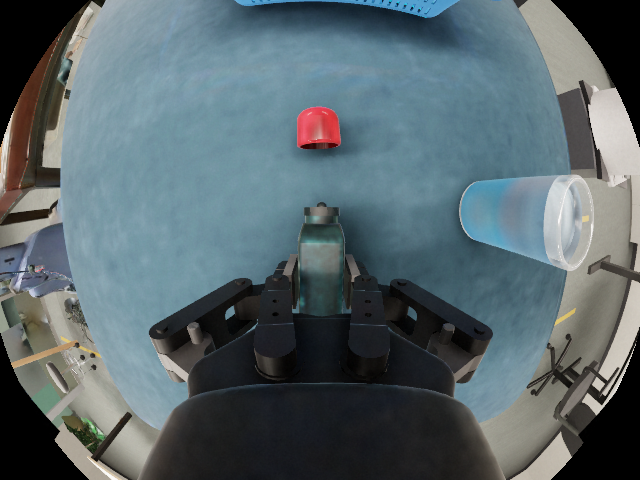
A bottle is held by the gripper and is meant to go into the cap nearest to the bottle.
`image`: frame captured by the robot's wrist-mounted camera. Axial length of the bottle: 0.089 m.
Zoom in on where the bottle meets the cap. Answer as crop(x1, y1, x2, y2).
crop(180, 70, 440, 330)
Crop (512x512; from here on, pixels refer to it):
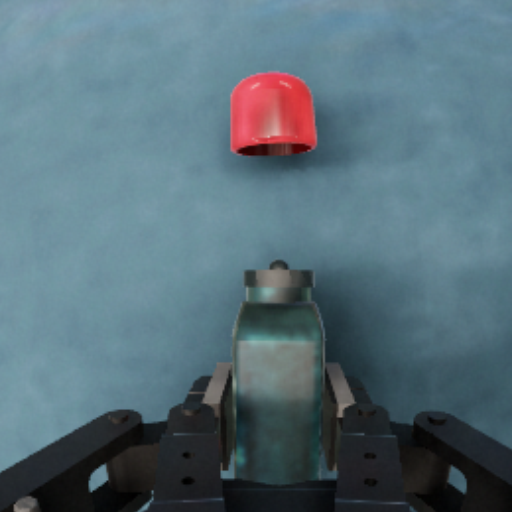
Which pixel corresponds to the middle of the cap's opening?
(274, 149)
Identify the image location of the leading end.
(279, 259)
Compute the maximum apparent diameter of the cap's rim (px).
74
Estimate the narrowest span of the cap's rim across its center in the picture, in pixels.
13
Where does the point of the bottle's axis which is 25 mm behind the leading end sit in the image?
(278, 335)
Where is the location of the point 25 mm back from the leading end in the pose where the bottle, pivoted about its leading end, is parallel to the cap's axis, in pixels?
(282, 333)
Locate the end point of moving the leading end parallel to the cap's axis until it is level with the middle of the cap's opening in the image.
(273, 148)
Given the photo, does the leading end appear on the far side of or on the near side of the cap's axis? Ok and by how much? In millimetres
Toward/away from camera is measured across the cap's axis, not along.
Can't tell exactly from this view: somewhere between 6.0 mm to the near side and 10.0 mm to the far side. I'd look again from closer, or from another side.
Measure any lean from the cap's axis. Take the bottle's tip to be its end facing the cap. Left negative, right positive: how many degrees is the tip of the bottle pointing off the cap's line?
3°
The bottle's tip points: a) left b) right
b
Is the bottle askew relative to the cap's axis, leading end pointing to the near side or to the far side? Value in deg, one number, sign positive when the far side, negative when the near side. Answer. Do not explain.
7
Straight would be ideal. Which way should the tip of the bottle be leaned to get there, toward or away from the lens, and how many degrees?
Toward the lens, 7°
